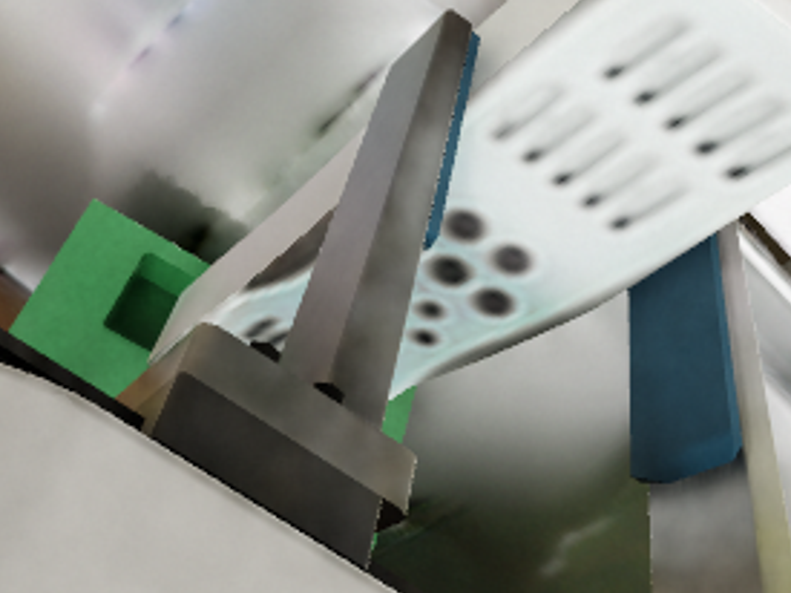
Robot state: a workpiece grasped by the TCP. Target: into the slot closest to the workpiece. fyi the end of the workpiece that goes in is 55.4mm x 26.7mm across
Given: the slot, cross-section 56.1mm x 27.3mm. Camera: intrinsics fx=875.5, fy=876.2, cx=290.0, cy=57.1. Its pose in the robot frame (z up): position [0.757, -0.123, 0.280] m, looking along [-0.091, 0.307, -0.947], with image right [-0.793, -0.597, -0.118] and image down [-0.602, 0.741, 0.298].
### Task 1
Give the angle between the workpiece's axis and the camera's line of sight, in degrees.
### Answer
37 deg

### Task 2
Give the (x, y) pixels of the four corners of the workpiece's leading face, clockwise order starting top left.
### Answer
(179, 291), (327, 388), (307, 467), (145, 365)

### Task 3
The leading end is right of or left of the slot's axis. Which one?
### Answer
Right

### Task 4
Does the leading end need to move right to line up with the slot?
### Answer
No

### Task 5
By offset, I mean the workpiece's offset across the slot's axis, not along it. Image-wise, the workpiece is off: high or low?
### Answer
Low

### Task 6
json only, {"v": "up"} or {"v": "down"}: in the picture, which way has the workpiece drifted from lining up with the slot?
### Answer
{"v": "down"}

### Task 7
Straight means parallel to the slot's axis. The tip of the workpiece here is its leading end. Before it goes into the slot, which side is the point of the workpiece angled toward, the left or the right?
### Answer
It's angled toward the left.

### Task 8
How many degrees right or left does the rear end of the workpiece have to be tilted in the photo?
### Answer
10° left.

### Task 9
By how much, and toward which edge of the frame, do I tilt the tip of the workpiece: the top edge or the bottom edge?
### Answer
6° toward the top edge

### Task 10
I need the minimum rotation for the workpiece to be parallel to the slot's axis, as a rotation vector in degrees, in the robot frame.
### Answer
[-9, 2, 6]

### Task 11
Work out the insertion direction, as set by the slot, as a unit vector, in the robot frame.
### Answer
[-0.09, 0.87, -0.48]

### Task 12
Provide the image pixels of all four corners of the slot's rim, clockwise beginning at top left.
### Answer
(144, 248), (300, 337), (269, 419), (101, 325)

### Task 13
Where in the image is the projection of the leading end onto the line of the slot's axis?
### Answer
(211, 325)

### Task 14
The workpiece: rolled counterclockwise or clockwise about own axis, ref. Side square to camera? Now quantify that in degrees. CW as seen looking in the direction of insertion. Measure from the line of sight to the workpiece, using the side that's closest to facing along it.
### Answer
Counterclockwise, 31 deg

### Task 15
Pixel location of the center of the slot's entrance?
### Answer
(205, 331)

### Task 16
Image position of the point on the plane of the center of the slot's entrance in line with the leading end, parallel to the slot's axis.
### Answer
(234, 383)

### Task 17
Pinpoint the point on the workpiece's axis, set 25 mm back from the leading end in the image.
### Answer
(288, 344)

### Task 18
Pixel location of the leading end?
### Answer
(241, 377)

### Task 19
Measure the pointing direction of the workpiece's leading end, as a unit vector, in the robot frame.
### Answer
[0.03, 0.94, -0.34]

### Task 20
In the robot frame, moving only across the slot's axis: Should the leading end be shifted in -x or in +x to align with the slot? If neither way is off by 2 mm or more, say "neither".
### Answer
+x

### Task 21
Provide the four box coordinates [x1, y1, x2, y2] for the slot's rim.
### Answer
[101, 248, 300, 419]

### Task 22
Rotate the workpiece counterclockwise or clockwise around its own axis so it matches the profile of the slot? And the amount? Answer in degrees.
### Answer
Clockwise, 1 deg
